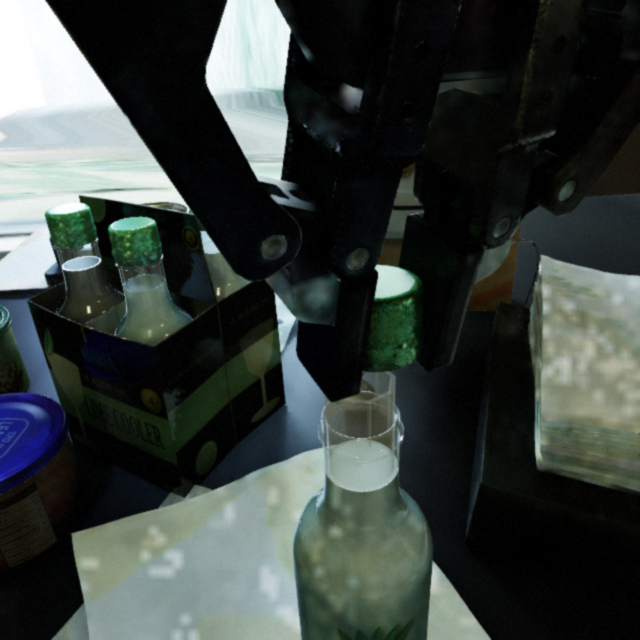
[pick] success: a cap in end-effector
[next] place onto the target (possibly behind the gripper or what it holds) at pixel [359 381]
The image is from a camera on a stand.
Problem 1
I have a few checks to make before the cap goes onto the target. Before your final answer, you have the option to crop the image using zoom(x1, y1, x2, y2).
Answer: zoom(310, 270, 470, 430)
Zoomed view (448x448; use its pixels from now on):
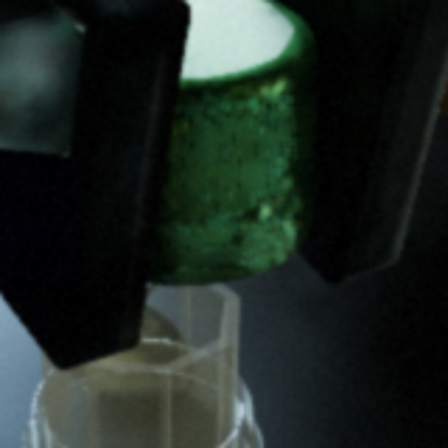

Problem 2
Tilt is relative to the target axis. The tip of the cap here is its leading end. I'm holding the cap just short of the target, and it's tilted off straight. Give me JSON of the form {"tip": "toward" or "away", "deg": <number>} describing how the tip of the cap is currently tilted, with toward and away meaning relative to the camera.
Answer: {"tip": "toward", "deg": 2}

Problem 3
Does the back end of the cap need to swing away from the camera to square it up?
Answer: No

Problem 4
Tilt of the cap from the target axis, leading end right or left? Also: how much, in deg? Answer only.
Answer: 0°

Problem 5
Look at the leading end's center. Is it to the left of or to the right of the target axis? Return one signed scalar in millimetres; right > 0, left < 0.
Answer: 4.2

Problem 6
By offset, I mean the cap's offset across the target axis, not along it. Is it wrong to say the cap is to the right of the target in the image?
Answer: No
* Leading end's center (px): (181, 217)
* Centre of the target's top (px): (139, 312)
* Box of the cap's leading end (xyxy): [51, 156, 312, 288]
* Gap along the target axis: 11.9 mm
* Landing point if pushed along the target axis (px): (180, 317)
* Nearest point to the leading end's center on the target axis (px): (138, 212)
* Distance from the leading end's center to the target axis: 4.3 mm
